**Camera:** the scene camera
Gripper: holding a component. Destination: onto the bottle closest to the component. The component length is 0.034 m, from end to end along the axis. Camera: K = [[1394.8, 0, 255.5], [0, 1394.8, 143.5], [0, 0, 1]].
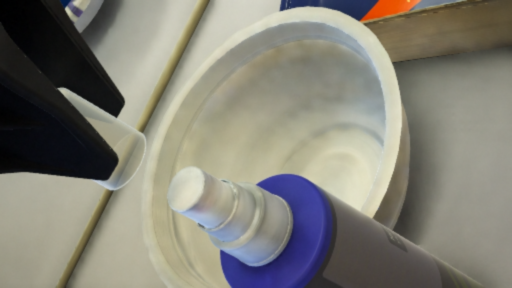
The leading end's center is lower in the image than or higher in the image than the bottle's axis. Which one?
Lower
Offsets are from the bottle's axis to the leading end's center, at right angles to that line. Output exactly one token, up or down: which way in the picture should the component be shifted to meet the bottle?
up
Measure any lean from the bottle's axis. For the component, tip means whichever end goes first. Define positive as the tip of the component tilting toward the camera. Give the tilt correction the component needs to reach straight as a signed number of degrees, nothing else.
-11
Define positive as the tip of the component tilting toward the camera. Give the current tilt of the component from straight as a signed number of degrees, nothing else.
11
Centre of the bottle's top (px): (184, 188)
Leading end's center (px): (124, 160)
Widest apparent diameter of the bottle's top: 49 px
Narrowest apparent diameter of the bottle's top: 33 px
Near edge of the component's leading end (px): (139, 168)
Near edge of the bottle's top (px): (199, 196)
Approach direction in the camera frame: [0.61, 0.37, 0.70]
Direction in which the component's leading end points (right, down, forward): [0.71, 0.45, 0.55]
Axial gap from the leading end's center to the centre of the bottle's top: 28.9 mm
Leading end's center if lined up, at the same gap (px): (129, 158)
